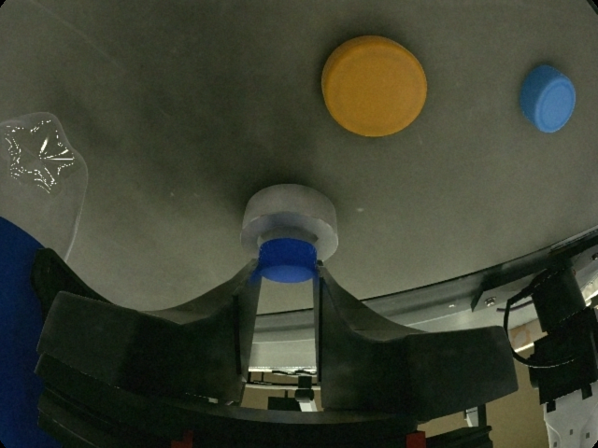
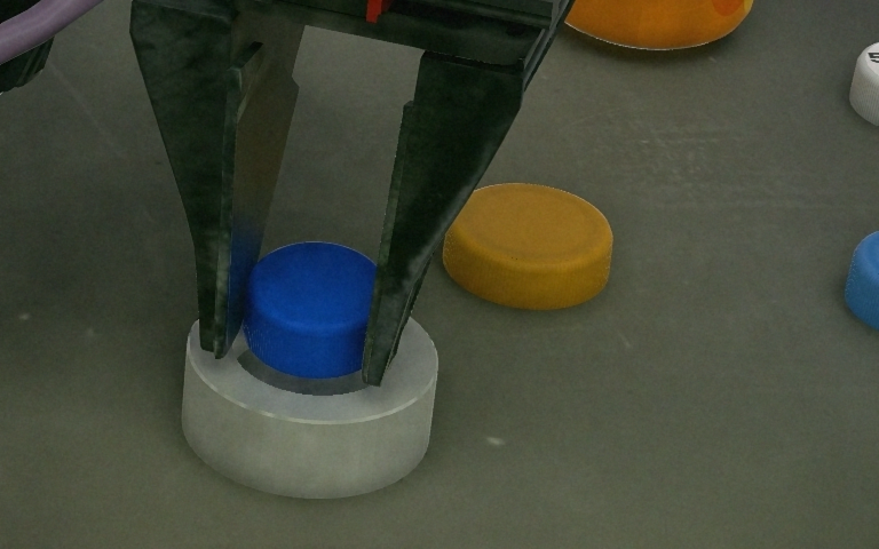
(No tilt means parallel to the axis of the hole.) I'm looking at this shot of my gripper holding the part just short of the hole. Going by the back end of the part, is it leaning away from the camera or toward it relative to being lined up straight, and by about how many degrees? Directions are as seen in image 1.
Away from the camera, 8°
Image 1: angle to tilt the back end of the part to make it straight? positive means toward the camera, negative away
+8°
